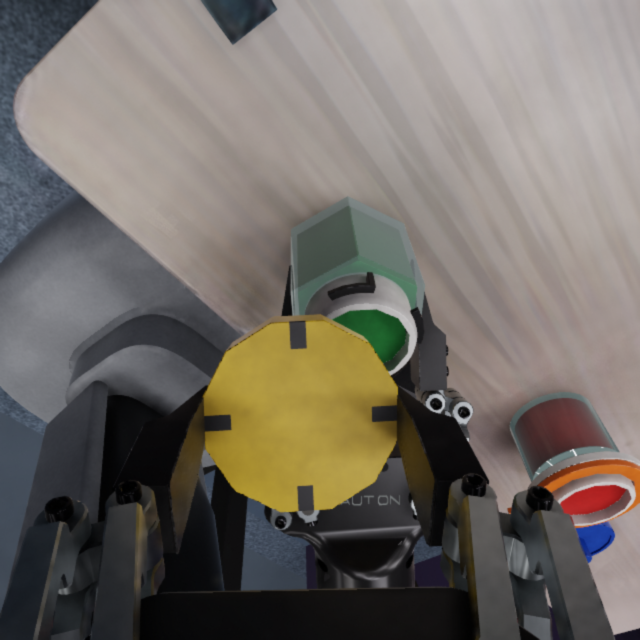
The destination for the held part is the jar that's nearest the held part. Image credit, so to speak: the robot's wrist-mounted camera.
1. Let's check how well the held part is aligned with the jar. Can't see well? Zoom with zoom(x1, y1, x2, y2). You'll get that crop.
zoom(120, 190, 500, 570)
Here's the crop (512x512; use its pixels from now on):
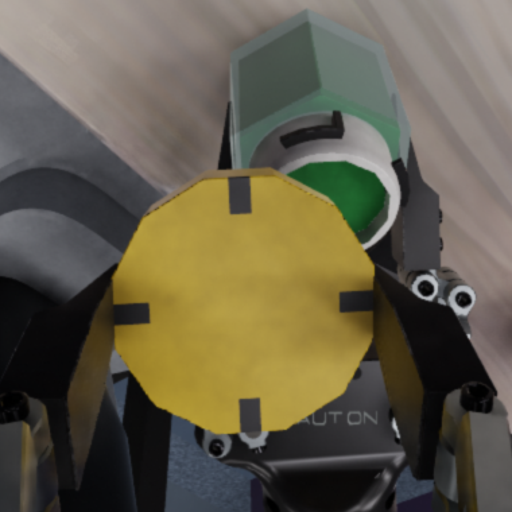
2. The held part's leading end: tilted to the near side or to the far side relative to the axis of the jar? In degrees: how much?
far side, 33°
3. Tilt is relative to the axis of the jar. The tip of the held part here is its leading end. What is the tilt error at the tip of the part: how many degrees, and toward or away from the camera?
33° away from the camera
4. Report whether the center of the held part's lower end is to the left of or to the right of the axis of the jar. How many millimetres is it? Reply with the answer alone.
left, 24 mm
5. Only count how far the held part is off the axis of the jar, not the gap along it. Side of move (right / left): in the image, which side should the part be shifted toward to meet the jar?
Right
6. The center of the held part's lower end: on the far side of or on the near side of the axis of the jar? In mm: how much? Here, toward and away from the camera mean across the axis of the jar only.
near side, 7 mm
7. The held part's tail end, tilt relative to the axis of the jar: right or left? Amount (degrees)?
right, 3°
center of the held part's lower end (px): [243, 286]
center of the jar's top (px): [326, 211]
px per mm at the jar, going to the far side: 2.4
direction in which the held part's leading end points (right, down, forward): [-0.05, -0.11, 0.99]
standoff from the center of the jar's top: 33 mm
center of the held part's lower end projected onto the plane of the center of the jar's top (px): [242, 201]
